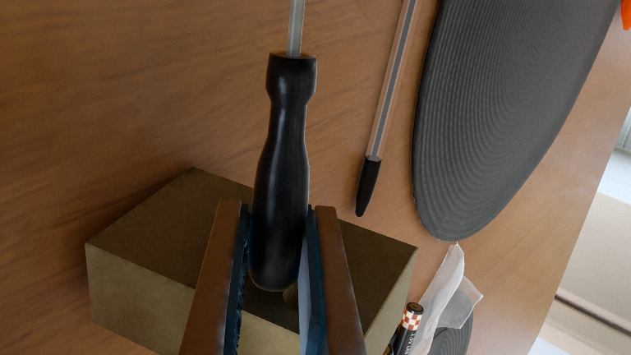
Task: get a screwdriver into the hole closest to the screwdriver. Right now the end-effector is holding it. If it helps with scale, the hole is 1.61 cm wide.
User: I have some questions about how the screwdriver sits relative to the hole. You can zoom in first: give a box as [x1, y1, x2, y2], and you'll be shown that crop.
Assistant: [90, 45, 400, 355]
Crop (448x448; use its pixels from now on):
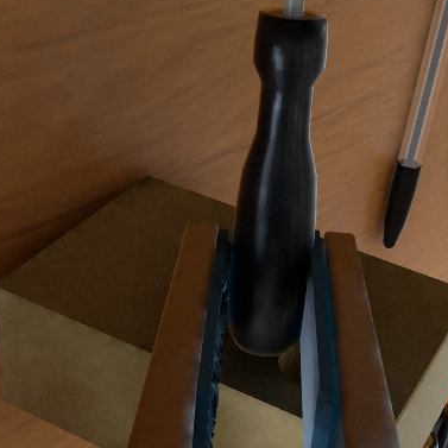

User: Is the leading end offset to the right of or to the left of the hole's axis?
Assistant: left

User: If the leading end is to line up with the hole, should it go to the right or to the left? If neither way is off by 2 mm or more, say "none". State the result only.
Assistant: right

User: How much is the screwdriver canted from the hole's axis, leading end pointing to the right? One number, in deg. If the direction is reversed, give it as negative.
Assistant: 1

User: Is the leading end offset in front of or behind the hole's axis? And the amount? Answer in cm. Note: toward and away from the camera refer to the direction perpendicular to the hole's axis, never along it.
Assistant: 0.0 cm

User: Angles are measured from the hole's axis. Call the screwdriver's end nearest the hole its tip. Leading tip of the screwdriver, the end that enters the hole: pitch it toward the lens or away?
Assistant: Away

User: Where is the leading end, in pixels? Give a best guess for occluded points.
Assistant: (264,345)

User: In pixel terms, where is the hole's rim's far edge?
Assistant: (321,336)

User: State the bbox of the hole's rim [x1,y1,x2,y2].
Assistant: [279, 336, 359, 391]

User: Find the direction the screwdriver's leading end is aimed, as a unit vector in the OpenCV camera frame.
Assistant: [-0.10, 0.92, 0.37]

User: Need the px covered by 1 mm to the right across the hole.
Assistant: 5.0

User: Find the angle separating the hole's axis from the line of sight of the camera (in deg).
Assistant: 48°

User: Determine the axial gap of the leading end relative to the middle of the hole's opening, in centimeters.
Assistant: 0.3 cm

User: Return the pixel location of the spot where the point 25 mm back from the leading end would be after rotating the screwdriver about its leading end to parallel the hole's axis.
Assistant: (273,241)

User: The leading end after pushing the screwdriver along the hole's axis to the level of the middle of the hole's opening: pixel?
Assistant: (263,356)

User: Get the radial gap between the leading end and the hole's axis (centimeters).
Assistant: 1.1 cm
